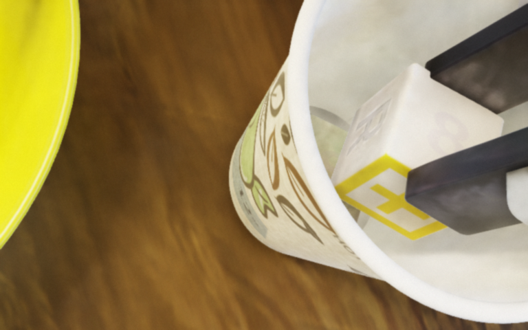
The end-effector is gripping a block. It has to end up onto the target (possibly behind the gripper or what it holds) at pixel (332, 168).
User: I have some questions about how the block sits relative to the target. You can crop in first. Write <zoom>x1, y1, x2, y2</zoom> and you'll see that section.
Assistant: <zoom>260, 90, 500, 330</zoom>
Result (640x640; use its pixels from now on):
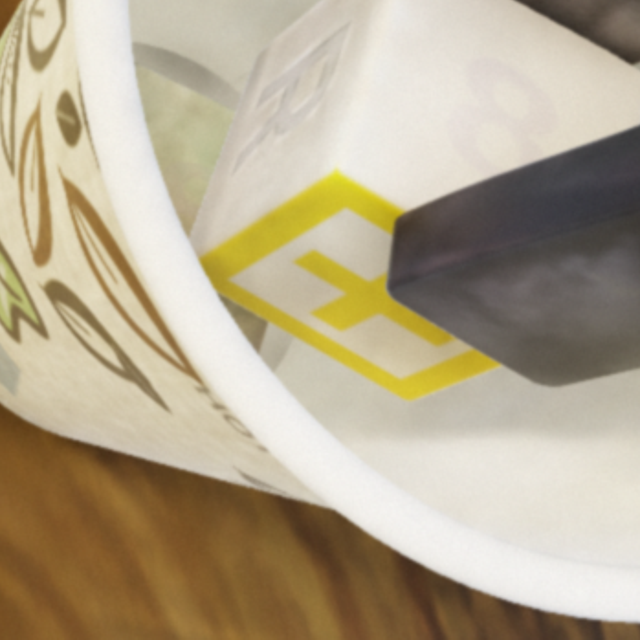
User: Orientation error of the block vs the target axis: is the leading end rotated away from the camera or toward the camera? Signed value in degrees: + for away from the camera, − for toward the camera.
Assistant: -9
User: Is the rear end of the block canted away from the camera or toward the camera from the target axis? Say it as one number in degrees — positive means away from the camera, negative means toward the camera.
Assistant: +9
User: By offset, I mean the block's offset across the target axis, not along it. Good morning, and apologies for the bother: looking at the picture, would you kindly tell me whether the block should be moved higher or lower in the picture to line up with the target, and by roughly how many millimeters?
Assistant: Higher, by 7 mm
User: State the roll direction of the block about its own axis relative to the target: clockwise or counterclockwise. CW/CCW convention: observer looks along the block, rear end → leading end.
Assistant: clockwise
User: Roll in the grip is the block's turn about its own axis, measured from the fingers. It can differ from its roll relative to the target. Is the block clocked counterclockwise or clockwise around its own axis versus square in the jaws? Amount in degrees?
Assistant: clockwise, 6 degrees
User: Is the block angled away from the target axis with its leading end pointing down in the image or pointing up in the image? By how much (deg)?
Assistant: down, 8 degrees
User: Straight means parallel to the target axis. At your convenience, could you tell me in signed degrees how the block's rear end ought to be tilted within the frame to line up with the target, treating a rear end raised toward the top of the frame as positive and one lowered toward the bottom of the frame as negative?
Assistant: -8°
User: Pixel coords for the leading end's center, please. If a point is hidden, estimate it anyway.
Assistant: [330, 224]
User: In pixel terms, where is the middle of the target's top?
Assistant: [194, 208]
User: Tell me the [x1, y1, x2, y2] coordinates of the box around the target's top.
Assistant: [48, 54, 329, 363]
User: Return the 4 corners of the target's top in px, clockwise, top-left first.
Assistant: [129, 54], [329, 151], [259, 363], [48, 269]
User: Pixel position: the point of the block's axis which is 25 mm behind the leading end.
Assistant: [481, 134]
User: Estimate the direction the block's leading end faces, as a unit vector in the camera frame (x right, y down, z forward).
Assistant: [-0.38, 0.35, 0.86]
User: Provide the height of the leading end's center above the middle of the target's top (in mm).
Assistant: 32 mm
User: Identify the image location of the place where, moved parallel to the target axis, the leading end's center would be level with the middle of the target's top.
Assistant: [206, 263]
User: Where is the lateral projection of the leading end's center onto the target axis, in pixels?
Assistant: [314, 159]
